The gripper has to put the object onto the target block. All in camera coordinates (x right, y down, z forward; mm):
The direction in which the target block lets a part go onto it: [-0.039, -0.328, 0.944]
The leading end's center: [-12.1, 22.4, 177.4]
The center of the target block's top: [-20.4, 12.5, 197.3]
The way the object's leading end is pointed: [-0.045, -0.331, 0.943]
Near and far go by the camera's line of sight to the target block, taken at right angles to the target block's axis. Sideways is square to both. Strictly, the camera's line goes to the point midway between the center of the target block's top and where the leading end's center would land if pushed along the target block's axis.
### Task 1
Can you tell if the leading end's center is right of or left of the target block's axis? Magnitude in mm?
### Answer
7.7 mm right
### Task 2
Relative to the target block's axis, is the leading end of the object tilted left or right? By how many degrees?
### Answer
0 deg
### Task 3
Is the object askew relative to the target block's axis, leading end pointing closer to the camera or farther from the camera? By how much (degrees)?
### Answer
0 deg
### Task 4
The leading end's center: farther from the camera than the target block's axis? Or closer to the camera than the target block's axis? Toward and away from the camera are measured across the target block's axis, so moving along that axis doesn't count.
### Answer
Farther
